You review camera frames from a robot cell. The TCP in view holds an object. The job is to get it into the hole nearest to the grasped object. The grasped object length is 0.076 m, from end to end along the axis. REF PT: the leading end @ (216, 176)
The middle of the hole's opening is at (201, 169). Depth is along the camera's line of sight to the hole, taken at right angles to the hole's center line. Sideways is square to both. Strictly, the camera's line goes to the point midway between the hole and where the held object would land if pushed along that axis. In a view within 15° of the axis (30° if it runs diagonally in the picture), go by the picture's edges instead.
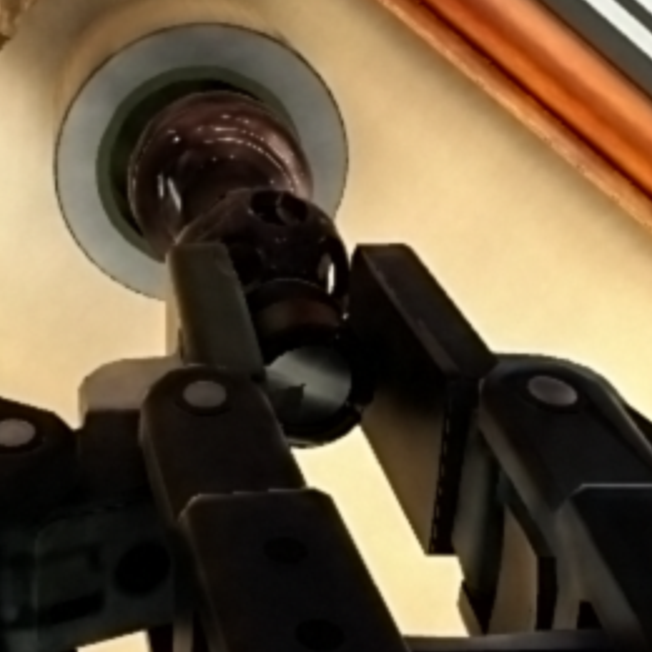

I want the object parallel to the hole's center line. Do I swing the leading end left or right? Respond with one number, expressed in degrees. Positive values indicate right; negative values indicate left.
1

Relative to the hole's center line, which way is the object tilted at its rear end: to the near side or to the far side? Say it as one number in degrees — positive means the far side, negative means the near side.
1

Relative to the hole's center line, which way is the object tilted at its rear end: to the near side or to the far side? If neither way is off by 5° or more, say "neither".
neither

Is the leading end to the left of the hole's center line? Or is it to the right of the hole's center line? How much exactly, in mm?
Right, 1.9 mm
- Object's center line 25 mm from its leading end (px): (240, 225)
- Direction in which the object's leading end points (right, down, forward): [-0.02, -0.33, 0.94]
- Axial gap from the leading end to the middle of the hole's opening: 6.4 mm
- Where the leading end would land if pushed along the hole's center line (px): (211, 166)
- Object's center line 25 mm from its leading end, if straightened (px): (236, 224)
